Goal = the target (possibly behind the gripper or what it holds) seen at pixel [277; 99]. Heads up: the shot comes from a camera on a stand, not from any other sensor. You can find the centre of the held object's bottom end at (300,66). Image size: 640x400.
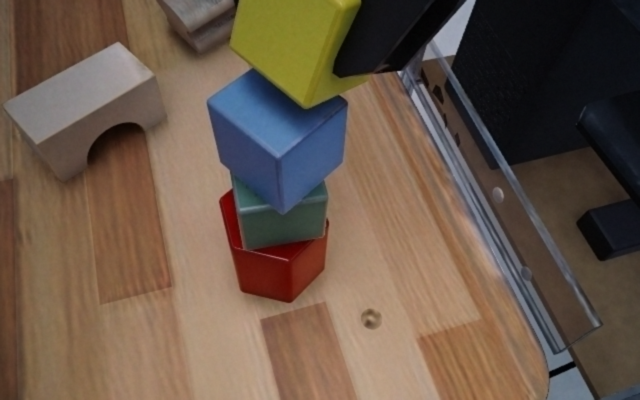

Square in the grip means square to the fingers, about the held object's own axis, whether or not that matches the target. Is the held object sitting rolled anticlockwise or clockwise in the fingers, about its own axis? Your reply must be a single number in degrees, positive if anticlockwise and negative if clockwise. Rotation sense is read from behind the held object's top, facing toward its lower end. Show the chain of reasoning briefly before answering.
Across its lower end, its midline runs from (263,38) to (339,96)
Square in the fingers, that would run from (262,38) to (339,96)
So it's rolled about 2° clockwise
=> -2

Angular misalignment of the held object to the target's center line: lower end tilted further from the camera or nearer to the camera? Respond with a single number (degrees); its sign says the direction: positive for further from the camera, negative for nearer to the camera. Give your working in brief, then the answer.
Lower end at (300,66)
10 mm back along its center line: (311,35)
If it were straight, that would be at (301,38)
The difference has a component of 5.6 px further from the camera
At about 2.66 px/mm, that's 5.6 / 2.66 = 2.1 mm
Its top leans asin(2.1 / 10) = 12° that way, so its lower end points nearer to the camera
=> -12

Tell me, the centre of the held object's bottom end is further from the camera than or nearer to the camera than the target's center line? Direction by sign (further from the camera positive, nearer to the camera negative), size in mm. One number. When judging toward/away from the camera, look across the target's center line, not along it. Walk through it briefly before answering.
Lower end at (300,66), target at (277,99)
Gap along the axis ≈ 7.6 mm
Pushed straight on, it lands at (299,86)
Its miss has a component of 14.4 px further from the camera
Scale that way ≈ 2.63 px/mm
Offset = 14.4 / 2.63 = 5.5 mm
=> 5.5

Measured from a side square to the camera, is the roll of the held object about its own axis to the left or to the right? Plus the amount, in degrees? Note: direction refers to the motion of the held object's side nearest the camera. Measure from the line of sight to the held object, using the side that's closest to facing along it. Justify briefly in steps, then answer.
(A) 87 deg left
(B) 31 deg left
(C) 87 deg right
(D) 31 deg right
Across its lower end, its midline runs from (263,38) to (339,96)
Square to the camera, that would run from (250,47) to (349,85)
So it's rolled about 31° to the left
=> B

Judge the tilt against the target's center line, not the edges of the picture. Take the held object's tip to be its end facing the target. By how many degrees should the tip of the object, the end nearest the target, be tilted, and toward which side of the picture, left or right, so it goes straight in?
15° to the right

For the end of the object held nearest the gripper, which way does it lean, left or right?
right
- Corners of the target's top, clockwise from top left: (203,99), (277,48), (350,100), (278,159)
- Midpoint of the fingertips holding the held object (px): (309,38)
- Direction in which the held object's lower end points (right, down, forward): [-0.32, 0.66, 0.68]
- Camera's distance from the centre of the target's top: 15.2 cm
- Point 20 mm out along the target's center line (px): (277,45)
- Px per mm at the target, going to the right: 3.6
